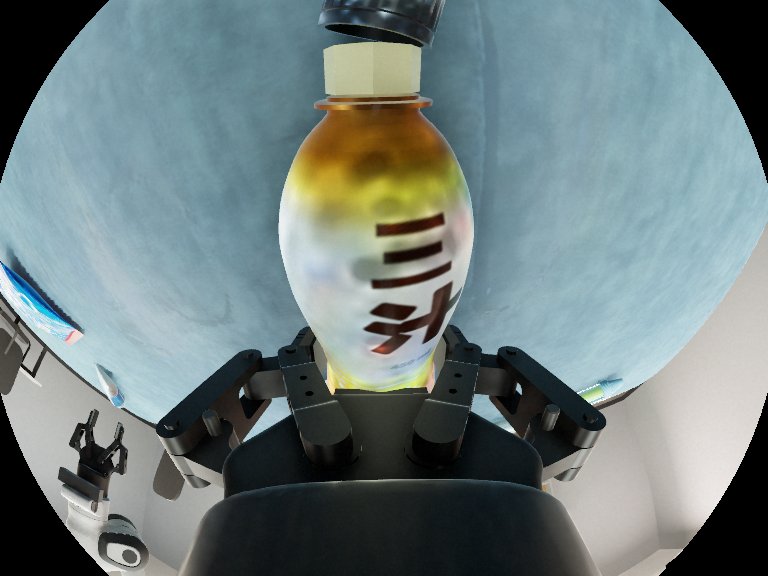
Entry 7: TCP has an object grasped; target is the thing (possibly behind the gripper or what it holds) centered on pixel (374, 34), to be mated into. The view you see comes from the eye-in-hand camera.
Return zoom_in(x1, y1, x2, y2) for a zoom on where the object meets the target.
zoom_in(210, 0, 600, 390)
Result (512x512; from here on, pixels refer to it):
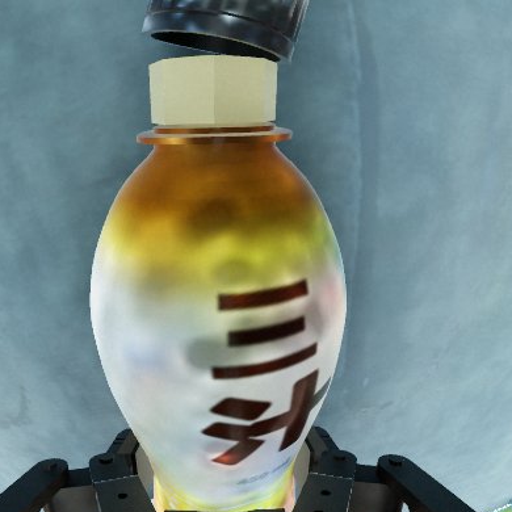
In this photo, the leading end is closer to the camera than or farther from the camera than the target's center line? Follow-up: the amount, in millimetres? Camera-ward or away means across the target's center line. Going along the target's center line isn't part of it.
closer, 2.3 mm
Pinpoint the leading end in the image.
[213, 60]
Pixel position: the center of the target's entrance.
[216, 45]
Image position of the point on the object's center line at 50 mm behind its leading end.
[217, 270]
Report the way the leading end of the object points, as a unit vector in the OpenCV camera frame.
[0.00, -0.71, -0.70]
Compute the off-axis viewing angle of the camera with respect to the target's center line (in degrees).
82°
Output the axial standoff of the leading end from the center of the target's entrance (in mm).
3.8 mm
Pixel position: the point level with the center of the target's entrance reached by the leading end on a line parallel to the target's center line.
[217, 44]
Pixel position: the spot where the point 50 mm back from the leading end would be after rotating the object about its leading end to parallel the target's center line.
[169, 266]
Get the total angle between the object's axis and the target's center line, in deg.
14°
